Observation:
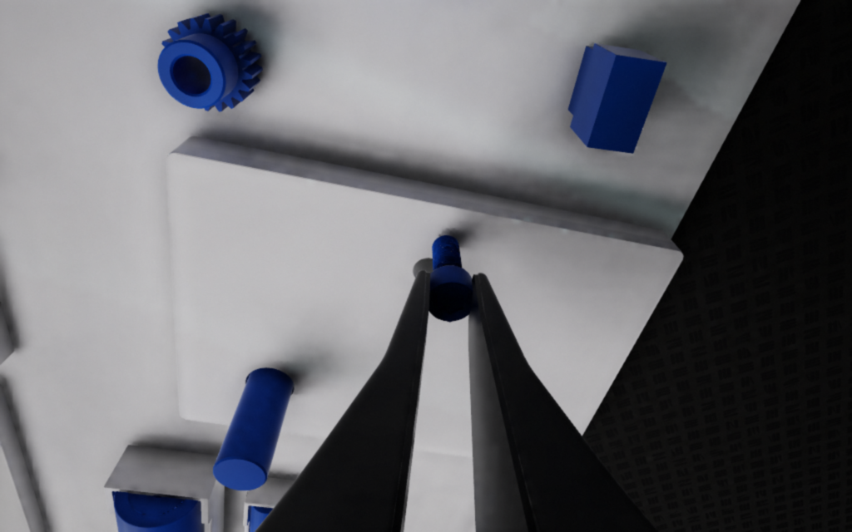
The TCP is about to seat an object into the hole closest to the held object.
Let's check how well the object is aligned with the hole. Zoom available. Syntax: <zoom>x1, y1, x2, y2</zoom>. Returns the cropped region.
<zoom>360, 130, 520, 290</zoom>
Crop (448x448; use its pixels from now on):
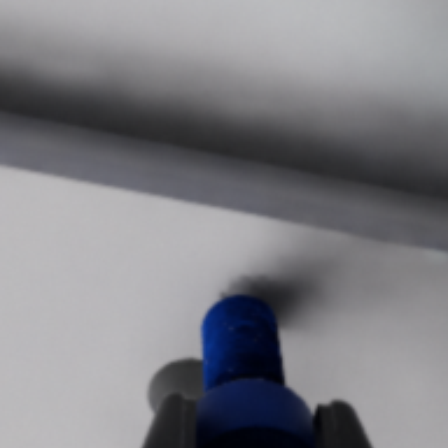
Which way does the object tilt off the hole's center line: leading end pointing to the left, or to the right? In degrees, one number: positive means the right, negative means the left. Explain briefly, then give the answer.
Leading end at x=239, y=325
20 mm back along its center line: x=249, y=433
If it were straight, that would be at x=249, y=431
The difference has a component of 0.2 px to the right
At about 10.79 px/mm, that's 0.2 / 10.79 = 0.0 mm
Its back end leans asin(0.0 / 20) = 0° that way
So: 0
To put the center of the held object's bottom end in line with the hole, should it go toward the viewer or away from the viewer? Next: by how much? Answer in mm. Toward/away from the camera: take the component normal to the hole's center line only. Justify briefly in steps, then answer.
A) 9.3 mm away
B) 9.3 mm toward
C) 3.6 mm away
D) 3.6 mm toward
Leading end at x=239, y=325, hole at x=190, y=394
Gap along the axis ≈ 1.6 mm
Pushed straight in, it lands at x=238, y=317
Its miss has a component of 74.1 px toward the viewer
Scale that way ≈ 7.93 px/mm
Offset = 74.1 / 7.93 = 9.3 mm
So: A
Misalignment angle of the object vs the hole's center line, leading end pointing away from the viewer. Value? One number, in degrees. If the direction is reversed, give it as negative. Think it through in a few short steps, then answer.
If it were straight, the object would be seen about 30° from end-on
It's seen about 30° from end-on
Its back end leans 30 - 30 = 0°
So: 0
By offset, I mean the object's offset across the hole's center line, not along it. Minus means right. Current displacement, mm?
-5.7 mm
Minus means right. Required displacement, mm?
5.7 mm
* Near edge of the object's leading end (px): x=237, y=292
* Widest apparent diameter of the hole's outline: 82 px
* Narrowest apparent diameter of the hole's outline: 69 px
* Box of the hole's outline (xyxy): [149, 359, 231, 428]
